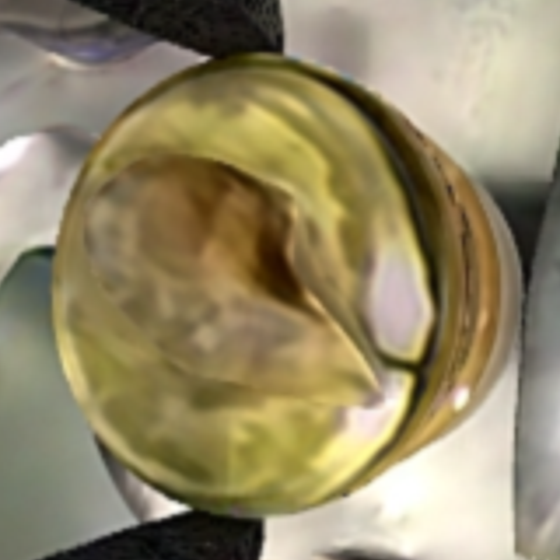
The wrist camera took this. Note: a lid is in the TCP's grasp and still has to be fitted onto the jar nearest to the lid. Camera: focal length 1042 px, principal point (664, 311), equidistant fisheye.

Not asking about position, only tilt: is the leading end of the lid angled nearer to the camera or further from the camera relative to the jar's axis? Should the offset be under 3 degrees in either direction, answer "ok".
Nearer

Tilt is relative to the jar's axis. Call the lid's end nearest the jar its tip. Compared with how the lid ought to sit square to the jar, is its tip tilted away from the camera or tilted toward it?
Toward it

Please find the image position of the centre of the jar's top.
(290, 288)

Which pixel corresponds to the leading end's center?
(255, 286)

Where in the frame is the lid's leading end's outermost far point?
(78, 275)

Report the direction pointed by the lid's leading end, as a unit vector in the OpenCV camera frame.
[0.09, 0.00, 1.00]

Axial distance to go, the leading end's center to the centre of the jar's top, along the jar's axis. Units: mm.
Hard to tell at this size: about 7 to 30 mm. A closer look would settle it.

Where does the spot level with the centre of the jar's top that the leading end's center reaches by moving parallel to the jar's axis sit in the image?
(288, 288)
